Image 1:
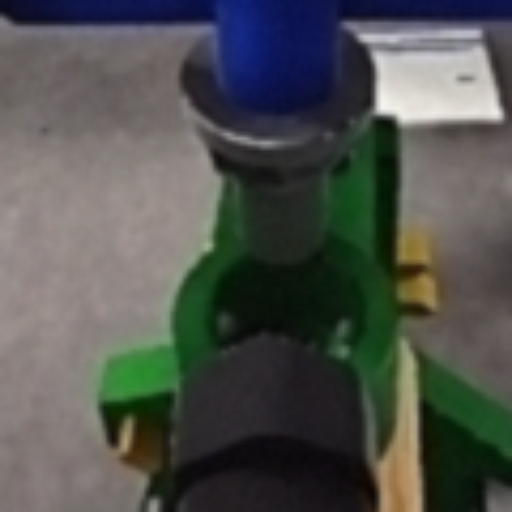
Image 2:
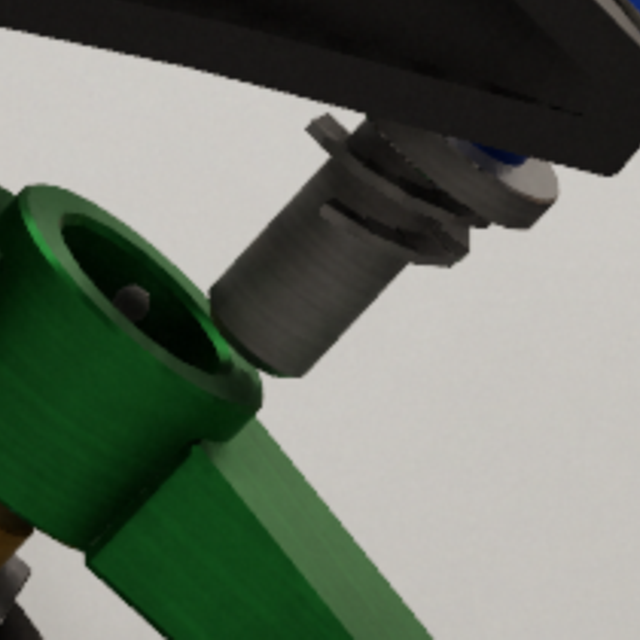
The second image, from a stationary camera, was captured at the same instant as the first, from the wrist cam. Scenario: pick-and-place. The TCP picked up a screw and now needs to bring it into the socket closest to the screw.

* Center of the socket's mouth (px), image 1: (284, 311)
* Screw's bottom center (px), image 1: (282, 235)
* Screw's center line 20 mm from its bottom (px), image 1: (279, 132)
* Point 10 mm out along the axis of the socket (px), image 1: (280, 261)
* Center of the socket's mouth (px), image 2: (146, 294)
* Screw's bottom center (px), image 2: (247, 342)
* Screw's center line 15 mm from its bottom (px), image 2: (352, 228)
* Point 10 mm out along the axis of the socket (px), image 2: (217, 217)
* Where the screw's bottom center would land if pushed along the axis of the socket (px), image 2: (226, 364)
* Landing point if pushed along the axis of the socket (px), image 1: (283, 249)
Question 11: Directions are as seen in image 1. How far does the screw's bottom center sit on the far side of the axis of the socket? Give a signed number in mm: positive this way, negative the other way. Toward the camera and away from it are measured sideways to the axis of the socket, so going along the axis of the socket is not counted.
10.0
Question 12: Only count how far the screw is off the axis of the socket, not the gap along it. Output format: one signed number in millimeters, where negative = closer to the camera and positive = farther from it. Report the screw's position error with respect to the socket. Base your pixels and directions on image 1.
10.0
